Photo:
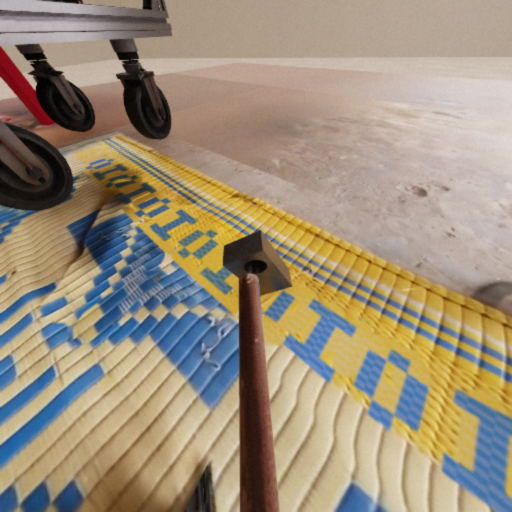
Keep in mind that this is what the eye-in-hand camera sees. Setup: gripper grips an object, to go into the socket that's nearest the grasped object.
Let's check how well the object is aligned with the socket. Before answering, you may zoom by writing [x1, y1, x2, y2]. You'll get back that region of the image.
[180, 250, 300, 370]
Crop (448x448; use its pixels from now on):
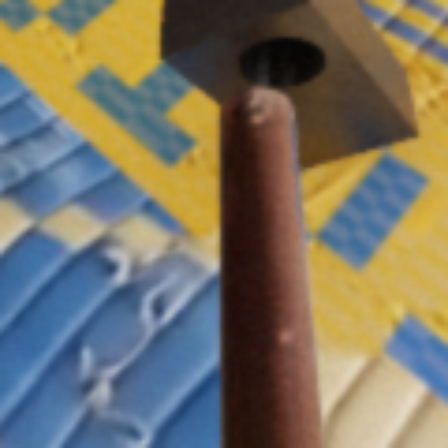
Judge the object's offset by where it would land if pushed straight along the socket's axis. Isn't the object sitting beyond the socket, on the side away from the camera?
Yes
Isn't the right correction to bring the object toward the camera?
Yes
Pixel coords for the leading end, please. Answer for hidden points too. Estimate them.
[256, 107]
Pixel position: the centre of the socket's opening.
[282, 63]
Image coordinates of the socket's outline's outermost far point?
[282, 87]
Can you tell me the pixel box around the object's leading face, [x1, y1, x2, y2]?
[220, 86, 292, 125]
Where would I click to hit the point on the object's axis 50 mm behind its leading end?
[264, 282]
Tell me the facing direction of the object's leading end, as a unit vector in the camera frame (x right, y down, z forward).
[-0.07, -0.77, 0.64]
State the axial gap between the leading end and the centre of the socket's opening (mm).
9 mm
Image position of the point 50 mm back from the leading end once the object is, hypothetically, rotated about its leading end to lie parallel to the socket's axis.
[263, 284]
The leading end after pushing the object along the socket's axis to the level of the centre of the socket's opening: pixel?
[255, 80]
